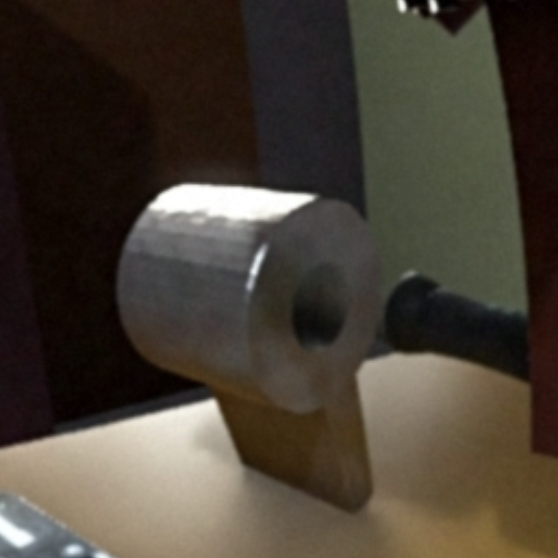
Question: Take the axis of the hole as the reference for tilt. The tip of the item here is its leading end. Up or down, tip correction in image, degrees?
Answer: Down 3°

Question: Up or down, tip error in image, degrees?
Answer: Up 3°

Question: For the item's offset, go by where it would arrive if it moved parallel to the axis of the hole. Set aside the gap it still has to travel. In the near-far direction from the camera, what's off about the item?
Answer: It's too far from the camera.

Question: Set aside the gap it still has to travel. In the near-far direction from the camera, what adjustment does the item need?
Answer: Move it nearer the camera.

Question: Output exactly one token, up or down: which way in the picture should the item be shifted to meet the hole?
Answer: down
